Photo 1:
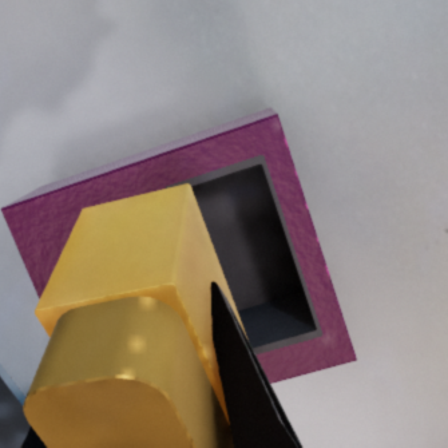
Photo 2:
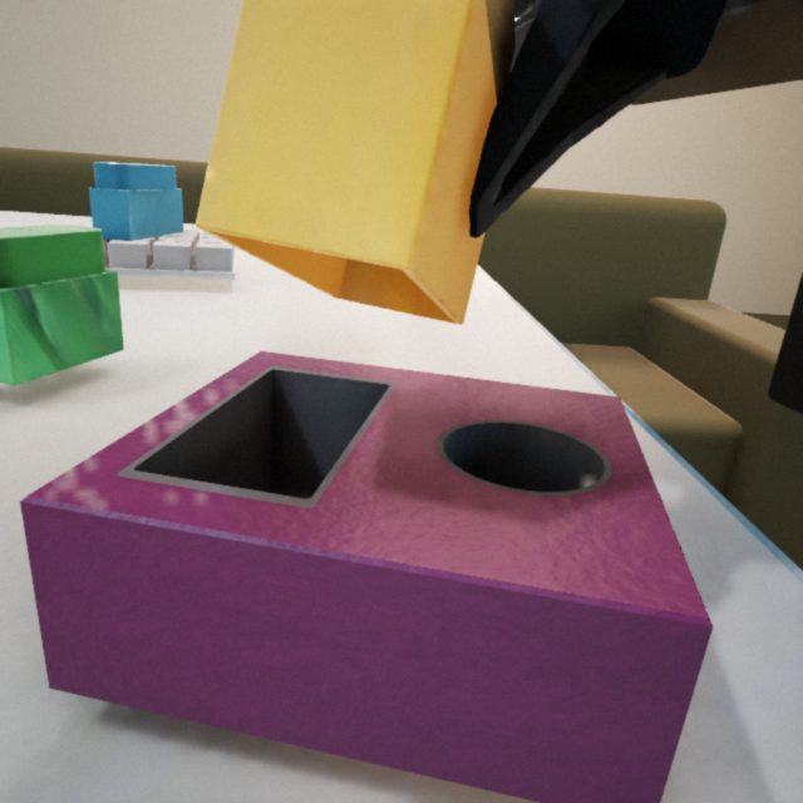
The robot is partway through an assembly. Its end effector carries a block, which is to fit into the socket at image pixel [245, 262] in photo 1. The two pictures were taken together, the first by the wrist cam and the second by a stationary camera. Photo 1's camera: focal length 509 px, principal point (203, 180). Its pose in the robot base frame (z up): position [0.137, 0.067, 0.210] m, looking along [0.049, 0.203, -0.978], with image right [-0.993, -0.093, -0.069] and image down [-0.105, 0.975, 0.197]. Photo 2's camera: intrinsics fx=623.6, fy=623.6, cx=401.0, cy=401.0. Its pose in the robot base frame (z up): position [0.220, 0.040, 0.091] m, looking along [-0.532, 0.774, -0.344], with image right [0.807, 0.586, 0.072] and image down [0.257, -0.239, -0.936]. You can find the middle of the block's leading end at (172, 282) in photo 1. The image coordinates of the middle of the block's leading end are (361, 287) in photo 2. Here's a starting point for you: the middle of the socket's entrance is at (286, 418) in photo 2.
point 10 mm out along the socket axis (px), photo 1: (245, 273)
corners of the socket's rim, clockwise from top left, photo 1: (170, 193), (261, 163), (317, 330), (230, 354)
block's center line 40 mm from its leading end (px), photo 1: (152, 404)
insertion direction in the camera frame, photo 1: [0.07, -0.20, 0.98]
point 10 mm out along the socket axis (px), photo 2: (287, 375)
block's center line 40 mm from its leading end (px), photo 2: (412, 63)
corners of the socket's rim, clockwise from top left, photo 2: (131, 469), (272, 369), (390, 384), (309, 499)
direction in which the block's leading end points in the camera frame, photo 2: [-0.23, 0.97, 0.05]
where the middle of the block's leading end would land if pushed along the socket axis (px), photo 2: (352, 454)
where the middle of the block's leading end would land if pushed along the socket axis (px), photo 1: (184, 246)
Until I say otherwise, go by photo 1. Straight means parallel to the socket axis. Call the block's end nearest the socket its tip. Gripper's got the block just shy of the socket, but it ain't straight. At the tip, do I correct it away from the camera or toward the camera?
Away
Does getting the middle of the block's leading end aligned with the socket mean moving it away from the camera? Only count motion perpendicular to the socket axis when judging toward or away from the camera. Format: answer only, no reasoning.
yes
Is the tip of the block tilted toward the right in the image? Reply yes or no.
no
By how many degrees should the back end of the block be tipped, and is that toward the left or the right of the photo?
3°, toward the left.
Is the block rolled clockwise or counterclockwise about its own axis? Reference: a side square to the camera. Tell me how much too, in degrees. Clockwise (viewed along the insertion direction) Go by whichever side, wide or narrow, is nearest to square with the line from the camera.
counterclockwise, 26°
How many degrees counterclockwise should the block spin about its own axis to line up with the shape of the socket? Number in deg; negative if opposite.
3
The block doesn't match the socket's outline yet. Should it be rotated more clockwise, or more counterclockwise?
It should be rotated more counterclockwise.
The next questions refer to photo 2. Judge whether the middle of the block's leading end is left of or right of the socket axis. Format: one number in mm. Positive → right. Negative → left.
14
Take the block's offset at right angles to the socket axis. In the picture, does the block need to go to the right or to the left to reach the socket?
It needs to go to the left.
